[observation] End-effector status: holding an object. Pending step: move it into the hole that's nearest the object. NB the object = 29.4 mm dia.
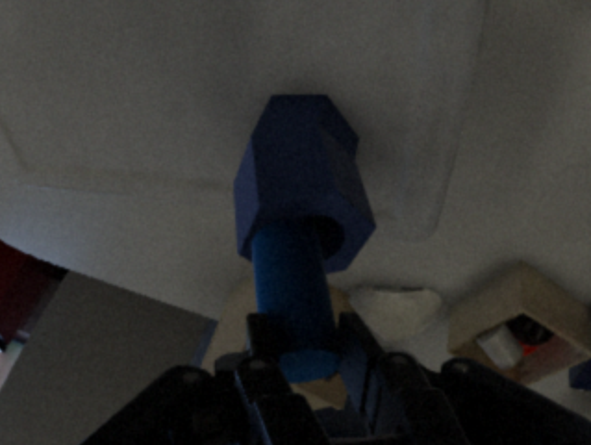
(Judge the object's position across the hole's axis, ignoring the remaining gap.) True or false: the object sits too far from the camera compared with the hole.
False

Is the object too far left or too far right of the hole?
left

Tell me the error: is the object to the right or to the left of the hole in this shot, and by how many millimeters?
To the left, 10 millimeters

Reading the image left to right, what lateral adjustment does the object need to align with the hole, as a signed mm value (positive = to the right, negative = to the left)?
+10 mm
